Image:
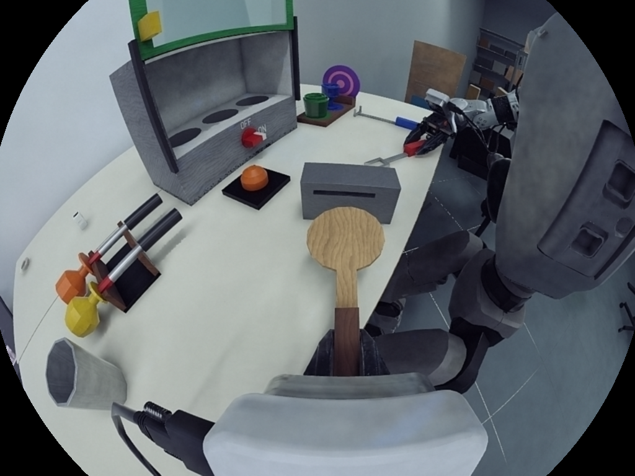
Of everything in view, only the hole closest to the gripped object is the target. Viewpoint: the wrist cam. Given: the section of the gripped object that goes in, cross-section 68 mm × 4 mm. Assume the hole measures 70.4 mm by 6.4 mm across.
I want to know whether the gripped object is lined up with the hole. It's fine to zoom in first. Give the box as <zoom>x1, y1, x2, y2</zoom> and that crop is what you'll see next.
<zoom>210, 130, 550, 470</zoom>
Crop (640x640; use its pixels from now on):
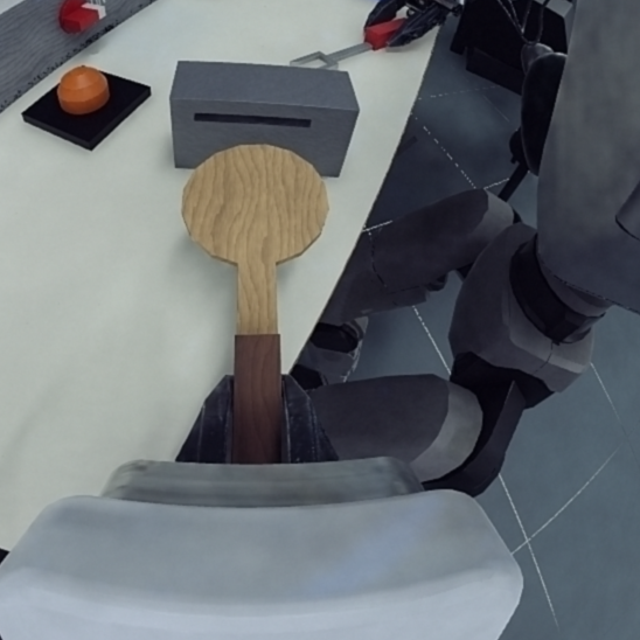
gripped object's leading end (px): (253, 146)
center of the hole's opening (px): (252, 119)
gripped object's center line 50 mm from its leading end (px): (255, 229)
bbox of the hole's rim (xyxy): [193, 112, 311, 127]
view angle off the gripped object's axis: 47°
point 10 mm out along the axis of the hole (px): (252, 130)
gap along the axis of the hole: 0.036 m
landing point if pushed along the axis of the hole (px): (252, 104)
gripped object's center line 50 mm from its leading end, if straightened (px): (252, 225)

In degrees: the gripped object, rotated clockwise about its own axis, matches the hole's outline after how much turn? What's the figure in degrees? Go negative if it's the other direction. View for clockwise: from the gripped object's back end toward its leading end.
6

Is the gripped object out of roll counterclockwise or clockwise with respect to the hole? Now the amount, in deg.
counterclockwise, 6°

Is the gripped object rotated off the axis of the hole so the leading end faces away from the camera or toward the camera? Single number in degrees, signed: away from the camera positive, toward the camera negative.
-4

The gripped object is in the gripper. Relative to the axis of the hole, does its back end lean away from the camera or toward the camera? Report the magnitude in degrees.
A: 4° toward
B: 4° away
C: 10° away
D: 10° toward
B

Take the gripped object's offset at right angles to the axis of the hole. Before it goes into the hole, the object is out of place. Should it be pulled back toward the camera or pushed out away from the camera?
Pushed out

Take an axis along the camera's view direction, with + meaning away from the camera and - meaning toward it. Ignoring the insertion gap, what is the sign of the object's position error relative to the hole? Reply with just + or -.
-

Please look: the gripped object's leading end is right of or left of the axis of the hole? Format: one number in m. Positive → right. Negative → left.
0.000

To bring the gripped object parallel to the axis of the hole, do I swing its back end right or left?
left

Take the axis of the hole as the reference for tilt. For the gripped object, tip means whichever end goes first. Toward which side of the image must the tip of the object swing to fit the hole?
Right
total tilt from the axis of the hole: 4°
